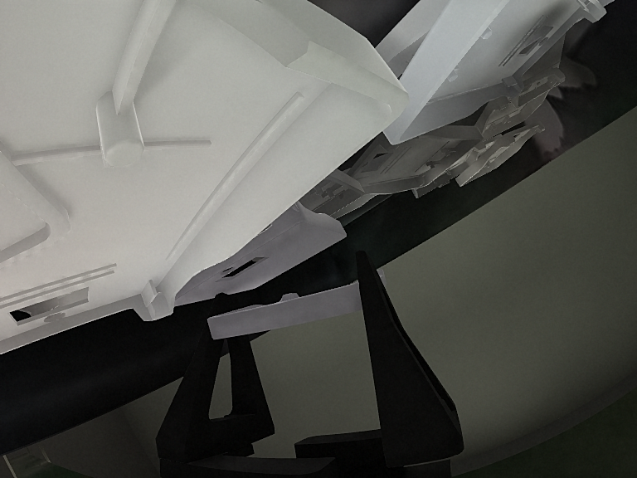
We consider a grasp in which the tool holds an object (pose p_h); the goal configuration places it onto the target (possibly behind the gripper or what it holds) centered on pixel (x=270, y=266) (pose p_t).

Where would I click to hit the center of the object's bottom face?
(309, 290)

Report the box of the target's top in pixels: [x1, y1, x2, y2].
[157, 220, 348, 310]

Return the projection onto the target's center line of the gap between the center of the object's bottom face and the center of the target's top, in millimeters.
17.4

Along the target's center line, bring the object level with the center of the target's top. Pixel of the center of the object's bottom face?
(293, 259)

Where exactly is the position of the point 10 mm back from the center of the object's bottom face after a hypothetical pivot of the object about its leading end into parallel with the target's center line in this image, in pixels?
(318, 307)

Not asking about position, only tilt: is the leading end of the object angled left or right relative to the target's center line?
right

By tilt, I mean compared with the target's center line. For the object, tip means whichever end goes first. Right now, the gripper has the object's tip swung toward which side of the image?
Right

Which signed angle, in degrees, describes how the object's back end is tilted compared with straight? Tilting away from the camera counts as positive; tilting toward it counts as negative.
+3.5°

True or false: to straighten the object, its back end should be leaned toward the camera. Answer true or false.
true

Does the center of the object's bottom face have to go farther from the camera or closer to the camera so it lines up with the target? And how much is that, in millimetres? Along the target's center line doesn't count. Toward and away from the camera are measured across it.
Unclear from this view: probably between 24.0 mm closer and 10.0 mm closer. I'd look again from closer, or from another side.

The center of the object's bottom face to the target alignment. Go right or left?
left

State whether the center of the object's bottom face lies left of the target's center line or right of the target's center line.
right

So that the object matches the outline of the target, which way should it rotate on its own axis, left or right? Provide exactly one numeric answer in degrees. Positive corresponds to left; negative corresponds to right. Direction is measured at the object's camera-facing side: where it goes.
-3.3

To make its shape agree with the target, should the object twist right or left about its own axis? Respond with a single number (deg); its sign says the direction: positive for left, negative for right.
-3.3
